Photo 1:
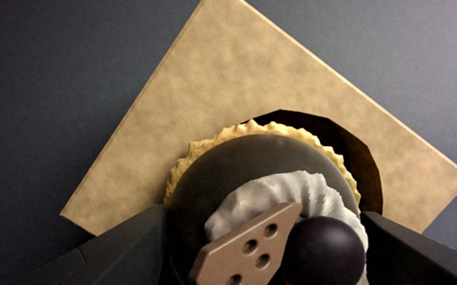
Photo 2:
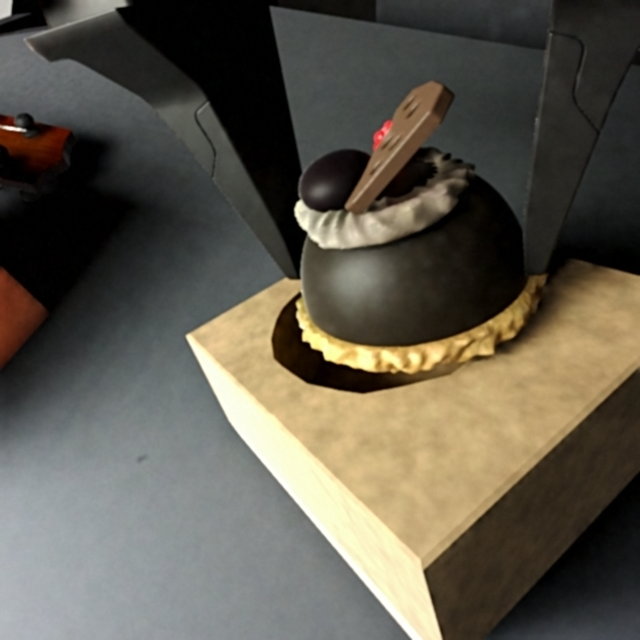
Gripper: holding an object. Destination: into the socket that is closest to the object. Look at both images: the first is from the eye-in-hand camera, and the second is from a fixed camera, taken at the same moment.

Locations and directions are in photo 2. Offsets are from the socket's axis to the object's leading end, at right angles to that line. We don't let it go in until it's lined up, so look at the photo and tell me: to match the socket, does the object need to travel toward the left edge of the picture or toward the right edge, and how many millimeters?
Toward the left edge, 9 mm
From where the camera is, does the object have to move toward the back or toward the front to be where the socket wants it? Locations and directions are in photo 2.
back
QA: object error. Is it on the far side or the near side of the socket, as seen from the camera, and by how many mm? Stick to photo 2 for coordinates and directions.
Near side, 1 mm
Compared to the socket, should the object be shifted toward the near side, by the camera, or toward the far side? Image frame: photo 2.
Toward the far side, 1 mm.
